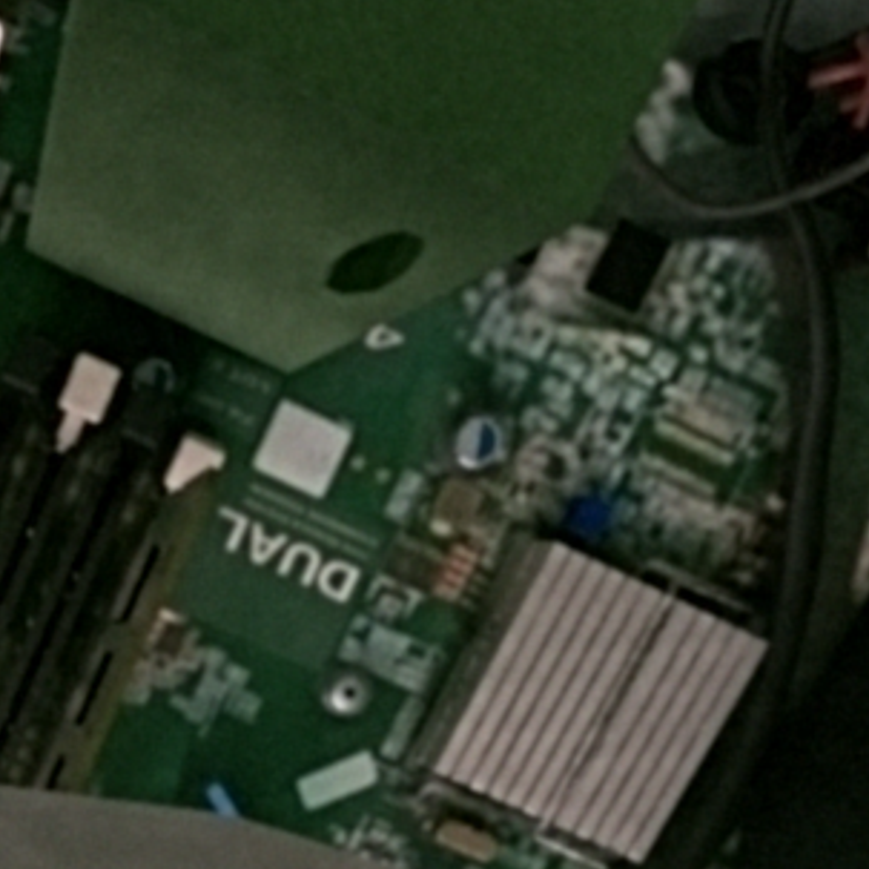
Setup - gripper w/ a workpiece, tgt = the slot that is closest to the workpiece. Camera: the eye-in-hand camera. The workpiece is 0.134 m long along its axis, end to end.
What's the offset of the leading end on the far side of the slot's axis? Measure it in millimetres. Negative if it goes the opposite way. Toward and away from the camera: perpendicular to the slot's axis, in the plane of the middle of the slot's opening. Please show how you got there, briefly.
Leading end at (192, 481), slot at (370, 266)
Gap along the axis ≈ 28.3 mm
Pushed straight in, it lands at (304, 233)
Its miss has a component of 3.4 px closer to the camera
Scale that way ≈ 2.4 px/mm
Offset = 3.4 / 2.4 = 1.4 mm
Answer: -1.4
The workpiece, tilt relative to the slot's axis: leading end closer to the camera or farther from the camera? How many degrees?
6 deg farther
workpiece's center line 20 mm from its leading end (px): (120, 643)
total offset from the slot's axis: 8.3 mm
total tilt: 6 deg
